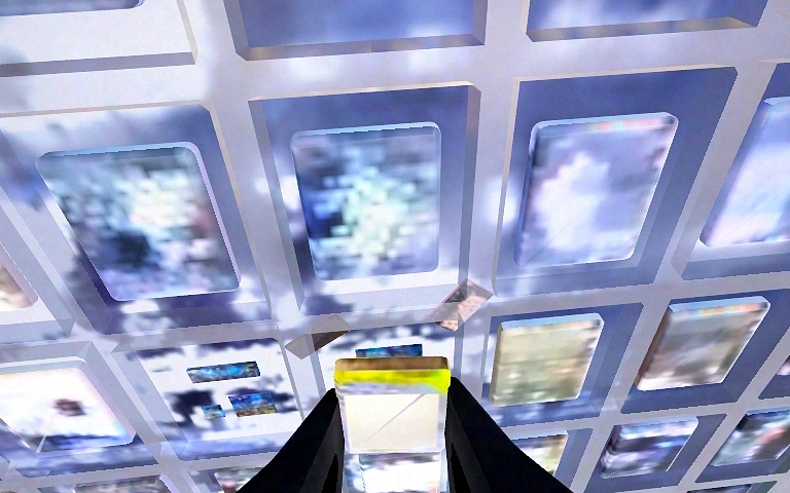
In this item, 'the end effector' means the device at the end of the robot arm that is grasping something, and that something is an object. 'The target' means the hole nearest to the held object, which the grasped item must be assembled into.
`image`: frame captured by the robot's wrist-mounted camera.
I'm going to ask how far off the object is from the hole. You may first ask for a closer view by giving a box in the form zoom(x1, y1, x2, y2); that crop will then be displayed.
zoom(220, 193, 520, 493)
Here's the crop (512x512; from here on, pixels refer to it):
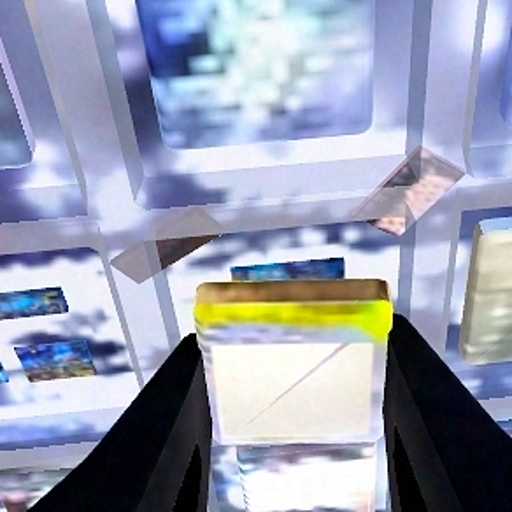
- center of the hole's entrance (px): (290, 335)
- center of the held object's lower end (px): (295, 351)
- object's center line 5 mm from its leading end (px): (295, 381)
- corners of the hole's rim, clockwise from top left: (143, 240), (417, 214), (403, 408), (189, 431)
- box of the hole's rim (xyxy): [143, 214, 417, 431]
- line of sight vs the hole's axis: 54°
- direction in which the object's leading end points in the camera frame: [0.00, -0.56, 0.83]
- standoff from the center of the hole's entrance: 3 mm
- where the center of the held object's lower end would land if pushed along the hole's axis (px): (293, 332)
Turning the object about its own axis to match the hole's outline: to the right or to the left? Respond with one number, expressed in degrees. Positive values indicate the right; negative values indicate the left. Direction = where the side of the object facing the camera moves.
-1
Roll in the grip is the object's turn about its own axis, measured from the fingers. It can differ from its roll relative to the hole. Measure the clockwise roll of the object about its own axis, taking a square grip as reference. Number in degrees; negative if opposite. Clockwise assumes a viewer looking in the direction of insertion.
0
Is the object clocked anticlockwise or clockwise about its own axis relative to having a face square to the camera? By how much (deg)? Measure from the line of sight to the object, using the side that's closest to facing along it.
anticlockwise, 1°
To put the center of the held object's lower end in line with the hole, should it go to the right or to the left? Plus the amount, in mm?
left, 1 mm
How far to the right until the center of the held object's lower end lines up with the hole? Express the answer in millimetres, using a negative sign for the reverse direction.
-1
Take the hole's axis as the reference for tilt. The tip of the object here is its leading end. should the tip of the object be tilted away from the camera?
no
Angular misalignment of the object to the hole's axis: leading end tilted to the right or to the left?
right
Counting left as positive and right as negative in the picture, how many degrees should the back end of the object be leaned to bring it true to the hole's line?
-5°
